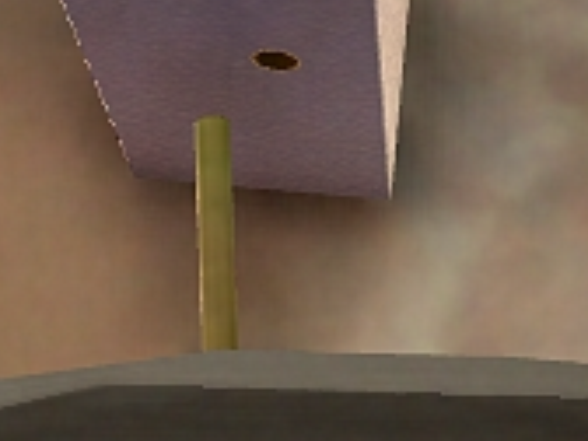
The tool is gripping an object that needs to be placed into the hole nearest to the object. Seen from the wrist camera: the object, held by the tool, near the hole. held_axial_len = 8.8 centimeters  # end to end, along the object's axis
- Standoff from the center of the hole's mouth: 0.6 cm
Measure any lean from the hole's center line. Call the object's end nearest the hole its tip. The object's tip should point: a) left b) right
b
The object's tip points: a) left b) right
a
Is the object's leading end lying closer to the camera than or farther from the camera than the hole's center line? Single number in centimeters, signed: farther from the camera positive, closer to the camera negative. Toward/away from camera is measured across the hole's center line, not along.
0.5
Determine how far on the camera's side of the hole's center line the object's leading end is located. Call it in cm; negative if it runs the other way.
-0.5
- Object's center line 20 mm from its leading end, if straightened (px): (186, 298)
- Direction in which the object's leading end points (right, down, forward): [-0.01, -0.88, 0.47]
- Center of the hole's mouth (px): (275, 60)
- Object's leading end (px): (212, 122)
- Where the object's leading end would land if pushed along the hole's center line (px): (219, 72)
